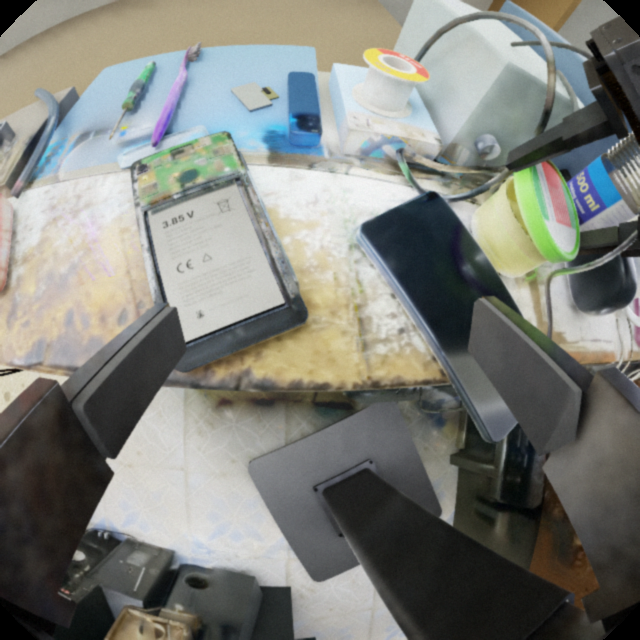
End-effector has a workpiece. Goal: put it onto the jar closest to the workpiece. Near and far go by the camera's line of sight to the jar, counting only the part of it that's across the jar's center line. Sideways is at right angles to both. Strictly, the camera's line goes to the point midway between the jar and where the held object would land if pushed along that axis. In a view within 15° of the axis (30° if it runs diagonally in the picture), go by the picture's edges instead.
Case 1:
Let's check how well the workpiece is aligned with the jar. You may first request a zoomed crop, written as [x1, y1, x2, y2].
[410, 120, 600, 310]
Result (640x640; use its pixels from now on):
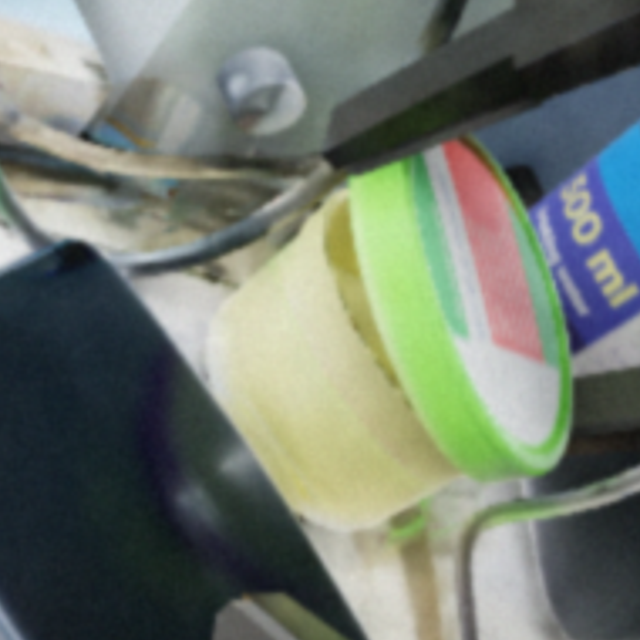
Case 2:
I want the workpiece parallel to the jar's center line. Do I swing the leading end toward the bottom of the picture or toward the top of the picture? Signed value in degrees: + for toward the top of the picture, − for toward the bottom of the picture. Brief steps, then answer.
Leading end at (451, 300)
10 mm back along its center line: (493, 288)
If it were straight, that would be at (485, 275)
The difference has a component of 14.9 px toward the bottom of the picture
At about 5.44 px/mm, that's 14.9 / 5.44 = 2.7 mm
Its rear end leans asin(2.7 / 10) = 16° that way, so its leading end points toward the top of the picture
So: -16
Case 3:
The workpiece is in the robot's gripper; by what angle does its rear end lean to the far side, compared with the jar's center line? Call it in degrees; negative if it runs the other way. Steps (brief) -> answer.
Leading end at (451, 300)
10 mm back along its center line: (493, 288)
If it were straight, that would be at (485, 275)
The difference has a component of 0.5 px to the far side
At about 1.96 px/mm, that's 0.5 / 1.96 = 0.3 mm
Its rear end leans asin(0.3 / 10) = 2° that way, so its leading end points to the near side
So: 2
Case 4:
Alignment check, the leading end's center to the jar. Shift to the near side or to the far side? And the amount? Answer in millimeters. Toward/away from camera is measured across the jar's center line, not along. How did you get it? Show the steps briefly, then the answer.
Leading end at (451, 300), jar at (435, 316)
Gap along the axis ≈ 11.7 mm
Pushed straight on, it lands at (412, 328)
Its miss has a component of 25.4 px to the near side
Scale that way ≈ 2.14 px/mm
Offset = 25.4 / 2.14 = 11.9 mm
So: 11.9 mm to the far side
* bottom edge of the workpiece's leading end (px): (510, 472)
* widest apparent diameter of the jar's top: 314 px
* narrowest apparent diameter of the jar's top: 133 px
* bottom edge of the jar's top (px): (518, 450)
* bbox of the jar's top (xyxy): [322, 187, 529, 461]
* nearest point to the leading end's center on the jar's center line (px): (472, 288)
